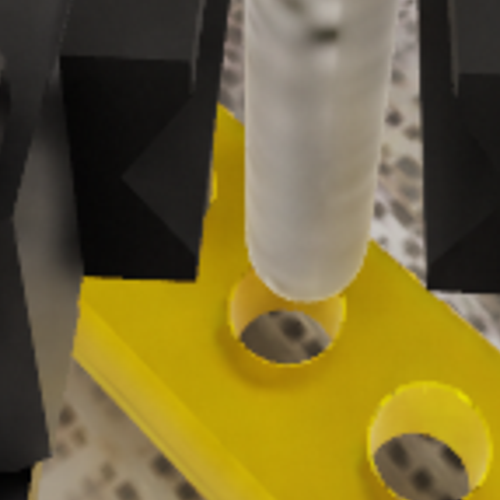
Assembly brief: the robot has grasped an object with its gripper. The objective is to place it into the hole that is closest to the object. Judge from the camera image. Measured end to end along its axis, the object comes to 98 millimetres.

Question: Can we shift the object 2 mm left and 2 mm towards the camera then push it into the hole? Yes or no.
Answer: No. That move goes the wrong way. Tilt the object's rear end 4° towards the camera, pivoting on its bottom. Move the object 2 mm left and 2 mm away from the camera. Then push it straight in.
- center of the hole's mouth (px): (287, 308)
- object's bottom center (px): (306, 261)
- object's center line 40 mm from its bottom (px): (317, 73)
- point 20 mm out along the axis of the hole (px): (291, 242)
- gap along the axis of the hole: 20 mm
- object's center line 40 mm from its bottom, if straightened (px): (320, 92)
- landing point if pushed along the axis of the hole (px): (300, 326)
